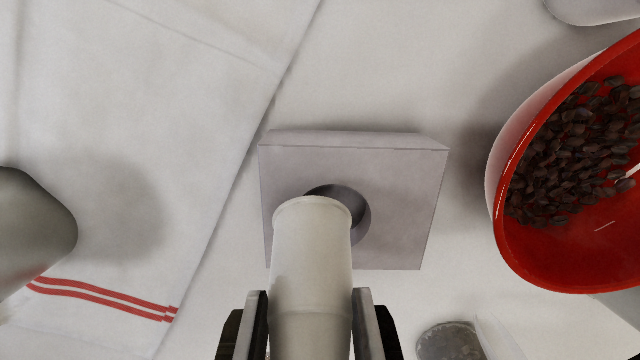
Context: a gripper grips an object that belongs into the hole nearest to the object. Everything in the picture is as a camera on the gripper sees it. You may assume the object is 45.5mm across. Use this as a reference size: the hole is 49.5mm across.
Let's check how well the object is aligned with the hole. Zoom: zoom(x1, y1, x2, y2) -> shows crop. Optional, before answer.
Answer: zoom(160, 40, 480, 360)
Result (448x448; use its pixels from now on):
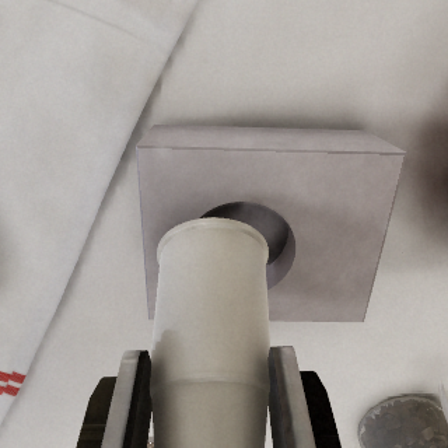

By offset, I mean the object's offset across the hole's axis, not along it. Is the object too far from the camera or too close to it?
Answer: Too close to the camera, by 6.1 mm.

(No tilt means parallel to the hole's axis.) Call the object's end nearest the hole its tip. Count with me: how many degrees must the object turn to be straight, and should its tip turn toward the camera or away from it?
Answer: 22 degrees, away from the camera.

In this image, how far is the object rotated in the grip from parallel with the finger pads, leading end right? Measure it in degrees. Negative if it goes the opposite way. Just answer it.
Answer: 0

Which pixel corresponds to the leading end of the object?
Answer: [213, 253]

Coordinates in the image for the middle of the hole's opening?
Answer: [240, 252]

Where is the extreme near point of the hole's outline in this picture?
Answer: [238, 201]

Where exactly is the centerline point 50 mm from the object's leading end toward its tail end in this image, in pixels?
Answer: [213, 387]

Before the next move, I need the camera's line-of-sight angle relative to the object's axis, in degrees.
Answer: 55 degrees

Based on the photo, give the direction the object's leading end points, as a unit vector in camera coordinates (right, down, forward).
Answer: [-0.03, -0.71, 0.70]

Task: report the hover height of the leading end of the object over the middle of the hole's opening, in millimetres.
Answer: 9.0 mm

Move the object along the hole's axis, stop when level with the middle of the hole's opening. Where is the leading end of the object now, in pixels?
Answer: [213, 241]
